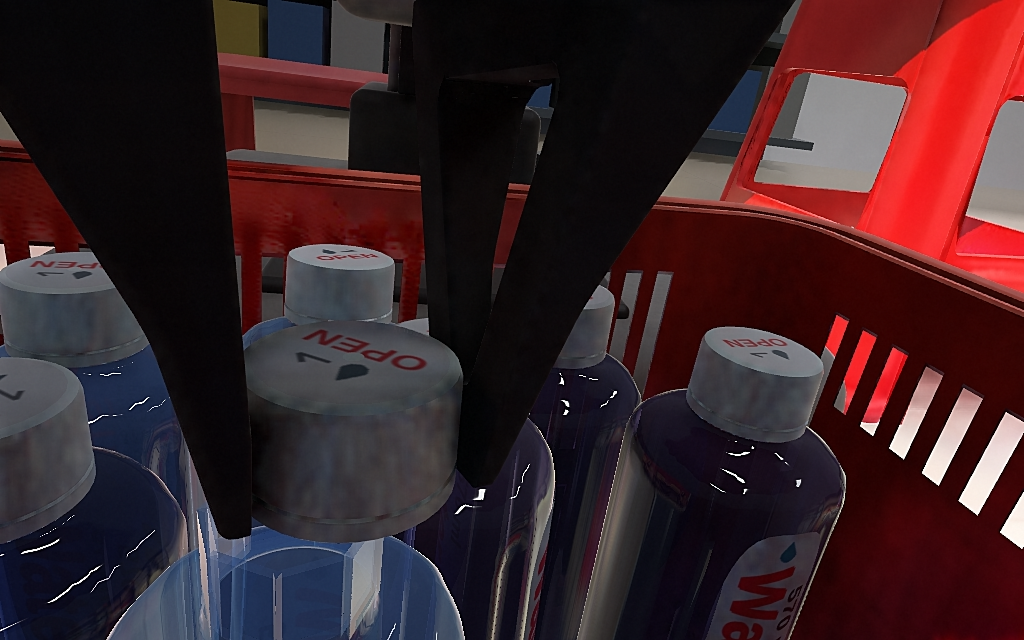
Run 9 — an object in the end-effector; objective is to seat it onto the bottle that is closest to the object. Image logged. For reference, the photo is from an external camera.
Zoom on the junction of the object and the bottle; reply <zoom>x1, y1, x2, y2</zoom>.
<zoom>30, 80, 590, 640</zoom>
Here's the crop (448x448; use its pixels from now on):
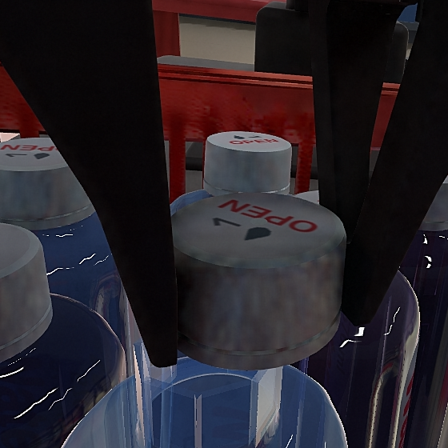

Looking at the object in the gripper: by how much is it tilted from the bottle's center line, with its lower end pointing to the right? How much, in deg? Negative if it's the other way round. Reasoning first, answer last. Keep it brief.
Lower end at (255, 314)
10 mm back along its center line: (257, 268)
If it were straight, that would be at (257, 269)
The difference has a component of 0.5 px to the left
At about 5.6 px/mm, that's 0.5 / 5.6 = 0.1 mm
Its top leans asin(0.1 / 10) = 1° that way, so its lower end points to the right
=> 1

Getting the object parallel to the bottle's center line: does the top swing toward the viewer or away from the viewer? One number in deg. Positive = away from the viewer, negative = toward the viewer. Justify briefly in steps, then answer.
If it were straight, the object would be seen about 54° from end-on
It's seen about 55° from end-on
Its top leans 55 - 54 = 1° away from the viewer, so its lower end points toward the viewer
=> -1

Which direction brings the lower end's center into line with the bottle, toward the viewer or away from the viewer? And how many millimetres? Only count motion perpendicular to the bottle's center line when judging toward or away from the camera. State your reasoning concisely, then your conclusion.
Lower end at (255, 314), bottle at (210, 344)
Gap along the axis ≈ 4.7 mm
Pushed straight on, it lands at (254, 334)
Its miss has a component of 7.6 px away from the viewer
Scale that way ≈ 3.41 px/mm
Offset = 7.6 / 3.41 = 2.2 mm
=> toward, 2.2 mm
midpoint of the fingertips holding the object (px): (263, 328)
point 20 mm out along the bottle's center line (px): (211, 250)
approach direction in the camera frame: [-0.13, 0.92, 0.38]
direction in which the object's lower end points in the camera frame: [-0.12, 0.93, 0.36]
